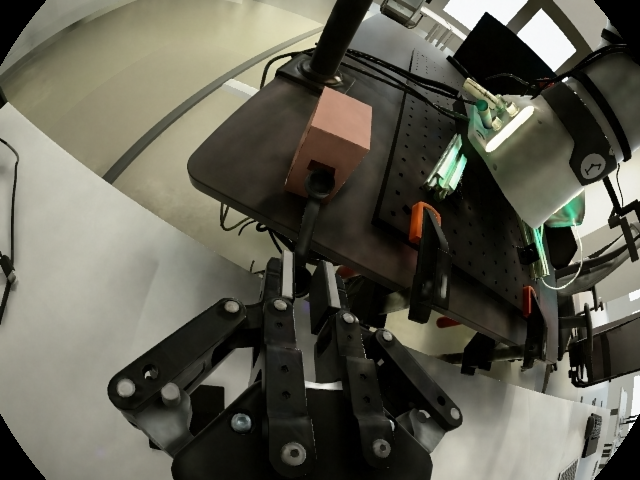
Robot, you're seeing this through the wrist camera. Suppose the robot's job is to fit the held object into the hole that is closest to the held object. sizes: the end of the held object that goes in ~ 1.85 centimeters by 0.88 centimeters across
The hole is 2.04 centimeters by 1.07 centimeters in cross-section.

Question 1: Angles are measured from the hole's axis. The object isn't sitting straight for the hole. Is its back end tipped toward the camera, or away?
Away
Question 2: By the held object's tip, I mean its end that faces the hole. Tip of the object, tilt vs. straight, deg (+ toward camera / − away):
14.7°
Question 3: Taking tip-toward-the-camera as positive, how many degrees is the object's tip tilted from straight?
14.7 degrees
